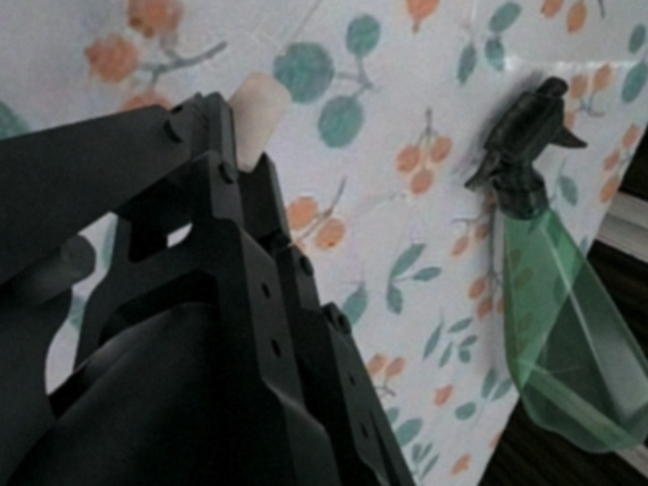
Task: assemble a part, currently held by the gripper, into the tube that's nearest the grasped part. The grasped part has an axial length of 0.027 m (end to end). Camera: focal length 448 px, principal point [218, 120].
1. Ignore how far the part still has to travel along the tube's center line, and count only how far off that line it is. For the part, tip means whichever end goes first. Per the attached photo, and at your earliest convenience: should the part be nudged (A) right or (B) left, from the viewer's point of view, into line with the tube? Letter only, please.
B
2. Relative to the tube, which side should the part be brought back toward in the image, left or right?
Left
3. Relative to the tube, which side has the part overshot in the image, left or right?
Right
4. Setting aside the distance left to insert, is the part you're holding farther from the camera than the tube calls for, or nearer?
Nearer
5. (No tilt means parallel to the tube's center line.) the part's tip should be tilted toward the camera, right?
yes
